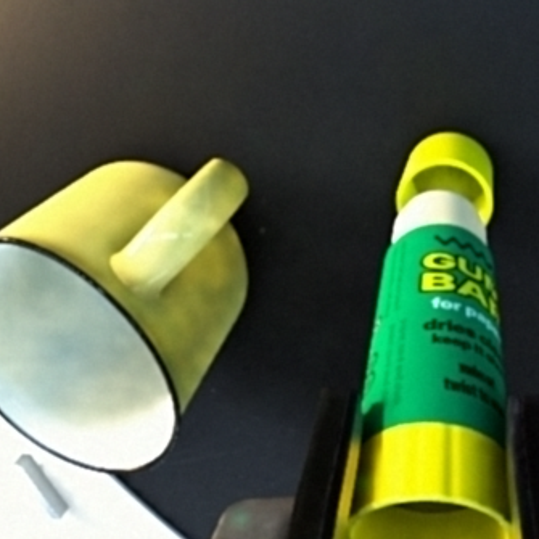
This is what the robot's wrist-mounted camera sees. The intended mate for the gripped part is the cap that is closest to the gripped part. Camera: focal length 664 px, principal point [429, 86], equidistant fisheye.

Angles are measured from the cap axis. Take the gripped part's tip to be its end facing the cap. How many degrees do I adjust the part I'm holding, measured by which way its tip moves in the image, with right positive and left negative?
4°

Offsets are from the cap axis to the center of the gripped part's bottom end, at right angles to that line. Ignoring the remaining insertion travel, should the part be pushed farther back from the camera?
No.

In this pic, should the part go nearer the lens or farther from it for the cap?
Nearer

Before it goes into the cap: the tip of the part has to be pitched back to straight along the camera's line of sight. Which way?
Away from the lens
